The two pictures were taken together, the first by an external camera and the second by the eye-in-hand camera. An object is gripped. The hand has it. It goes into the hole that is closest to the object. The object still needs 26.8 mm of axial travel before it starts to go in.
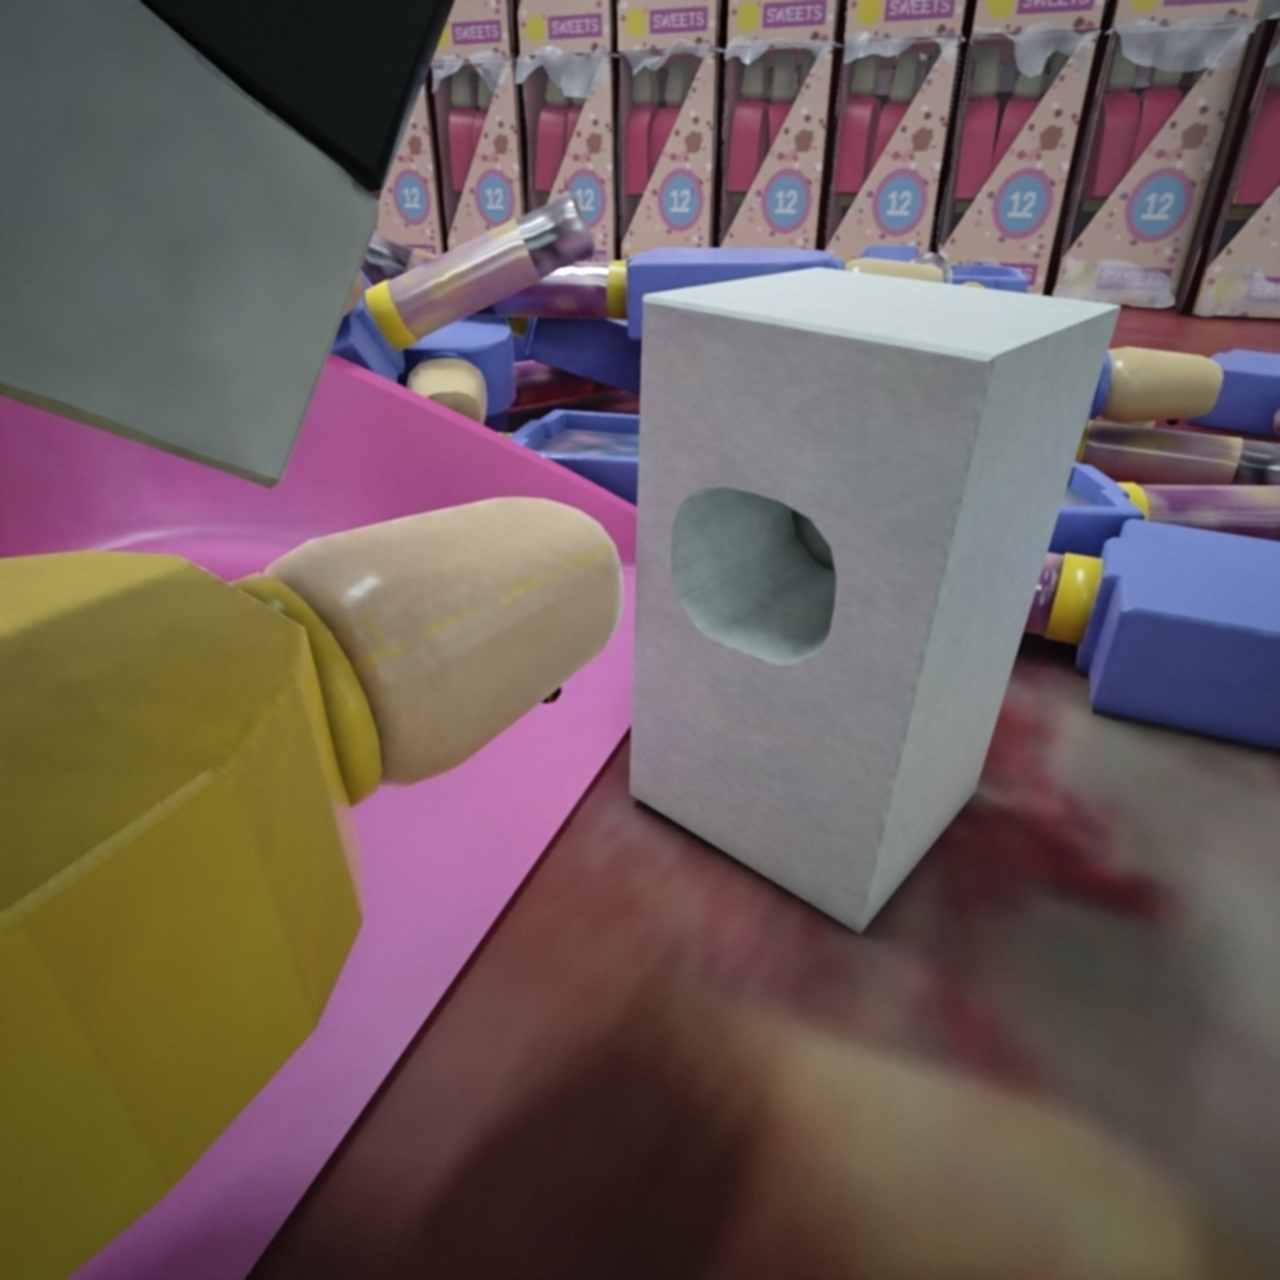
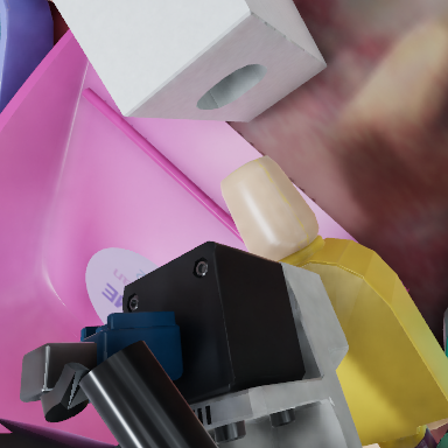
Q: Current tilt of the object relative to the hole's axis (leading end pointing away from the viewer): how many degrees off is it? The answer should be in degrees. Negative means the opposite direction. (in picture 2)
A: -1

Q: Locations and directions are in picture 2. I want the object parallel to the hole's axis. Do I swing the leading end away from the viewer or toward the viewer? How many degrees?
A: 1° away

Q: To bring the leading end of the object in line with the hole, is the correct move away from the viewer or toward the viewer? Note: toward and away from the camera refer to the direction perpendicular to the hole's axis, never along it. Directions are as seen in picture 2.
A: Away

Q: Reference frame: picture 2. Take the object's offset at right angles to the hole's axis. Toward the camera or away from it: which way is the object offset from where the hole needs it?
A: Toward

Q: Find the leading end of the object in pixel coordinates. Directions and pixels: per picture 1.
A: (571, 565)

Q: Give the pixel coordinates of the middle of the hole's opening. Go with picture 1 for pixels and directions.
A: (747, 576)

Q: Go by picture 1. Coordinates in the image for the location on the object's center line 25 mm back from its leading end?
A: (402, 645)

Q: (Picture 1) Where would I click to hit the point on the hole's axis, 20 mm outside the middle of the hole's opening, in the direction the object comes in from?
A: (657, 626)

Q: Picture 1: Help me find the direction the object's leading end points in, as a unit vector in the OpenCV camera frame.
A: [0.66, -0.39, 0.65]

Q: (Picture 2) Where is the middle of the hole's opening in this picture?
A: (232, 88)

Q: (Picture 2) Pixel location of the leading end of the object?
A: (242, 166)

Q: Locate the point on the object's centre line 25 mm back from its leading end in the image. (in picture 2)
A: (278, 226)

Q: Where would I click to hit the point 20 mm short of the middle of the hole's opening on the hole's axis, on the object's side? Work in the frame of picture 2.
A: (260, 137)

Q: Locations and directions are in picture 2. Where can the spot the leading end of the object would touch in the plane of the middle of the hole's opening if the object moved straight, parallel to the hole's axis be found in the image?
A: (203, 99)

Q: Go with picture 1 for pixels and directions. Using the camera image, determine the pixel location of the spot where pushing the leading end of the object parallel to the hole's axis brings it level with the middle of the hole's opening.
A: (703, 507)
